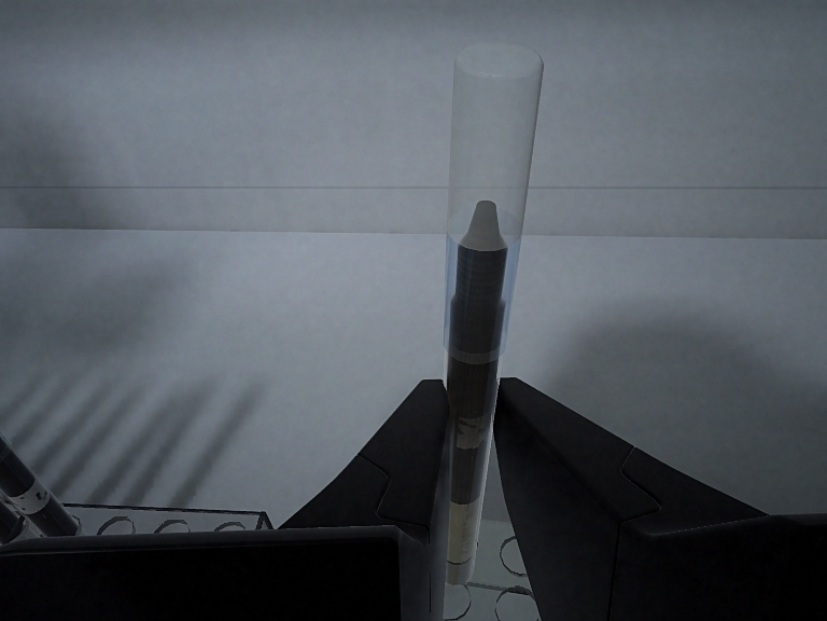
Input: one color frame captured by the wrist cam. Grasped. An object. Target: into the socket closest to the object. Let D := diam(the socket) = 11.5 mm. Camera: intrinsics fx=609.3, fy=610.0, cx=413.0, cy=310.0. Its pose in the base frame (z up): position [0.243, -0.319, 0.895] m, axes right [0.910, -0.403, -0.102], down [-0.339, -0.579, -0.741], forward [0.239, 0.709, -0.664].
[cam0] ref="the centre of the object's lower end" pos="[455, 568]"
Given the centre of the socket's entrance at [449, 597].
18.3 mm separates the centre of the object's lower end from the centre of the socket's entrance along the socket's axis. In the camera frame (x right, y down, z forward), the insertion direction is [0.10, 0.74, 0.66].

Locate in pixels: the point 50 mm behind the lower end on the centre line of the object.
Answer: [464, 463]

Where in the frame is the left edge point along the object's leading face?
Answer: [436, 570]

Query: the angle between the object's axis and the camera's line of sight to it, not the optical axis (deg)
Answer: 23 degrees

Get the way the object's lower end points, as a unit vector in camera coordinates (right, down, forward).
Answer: [0.01, 0.72, 0.70]

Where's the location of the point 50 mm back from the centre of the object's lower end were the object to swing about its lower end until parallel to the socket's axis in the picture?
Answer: [441, 455]

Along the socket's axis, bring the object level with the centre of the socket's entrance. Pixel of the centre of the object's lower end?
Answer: [458, 598]

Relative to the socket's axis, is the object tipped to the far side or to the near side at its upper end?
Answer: Near side

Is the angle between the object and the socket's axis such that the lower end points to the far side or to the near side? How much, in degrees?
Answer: Far side, 3 degrees

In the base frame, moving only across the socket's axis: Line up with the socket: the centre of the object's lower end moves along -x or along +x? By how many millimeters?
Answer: -x, 2.2 mm

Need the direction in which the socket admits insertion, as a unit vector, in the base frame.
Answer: [0.00, 0.00, -1.00]

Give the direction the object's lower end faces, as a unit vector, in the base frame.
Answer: [-0.07, 0.07, -1.00]

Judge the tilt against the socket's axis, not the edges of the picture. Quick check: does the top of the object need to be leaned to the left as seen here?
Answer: Yes.

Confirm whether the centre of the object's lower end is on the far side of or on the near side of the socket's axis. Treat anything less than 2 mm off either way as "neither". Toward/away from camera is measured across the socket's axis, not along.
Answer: neither

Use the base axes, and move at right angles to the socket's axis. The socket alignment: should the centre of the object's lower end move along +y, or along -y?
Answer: +y
